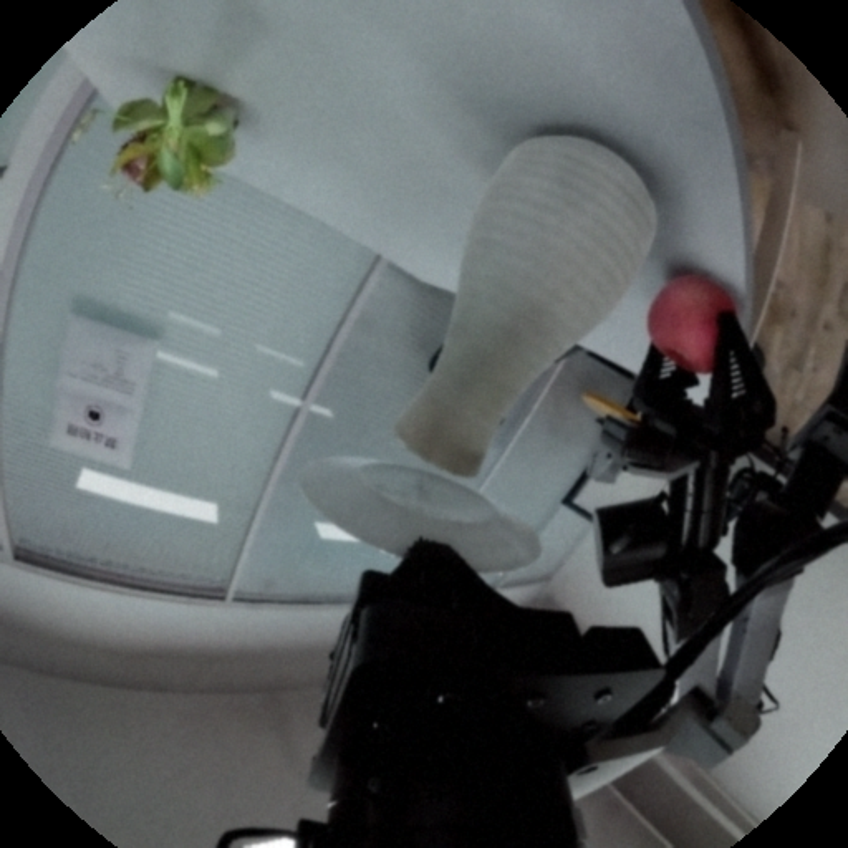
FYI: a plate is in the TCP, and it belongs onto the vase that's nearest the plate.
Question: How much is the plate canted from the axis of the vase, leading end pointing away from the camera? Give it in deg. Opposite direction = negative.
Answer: 5

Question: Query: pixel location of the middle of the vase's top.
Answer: (435, 449)

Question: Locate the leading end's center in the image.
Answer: (428, 489)

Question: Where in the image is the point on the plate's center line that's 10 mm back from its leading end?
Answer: (423, 503)

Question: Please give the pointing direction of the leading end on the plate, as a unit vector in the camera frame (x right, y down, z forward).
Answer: [0.30, -0.95, -0.11]

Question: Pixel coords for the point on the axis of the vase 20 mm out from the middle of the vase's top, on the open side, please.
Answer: (419, 476)

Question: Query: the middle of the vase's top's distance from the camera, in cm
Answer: 21.5 cm

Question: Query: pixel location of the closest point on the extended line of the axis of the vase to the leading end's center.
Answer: (415, 482)

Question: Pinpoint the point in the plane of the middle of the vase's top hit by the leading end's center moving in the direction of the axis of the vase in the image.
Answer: (448, 456)
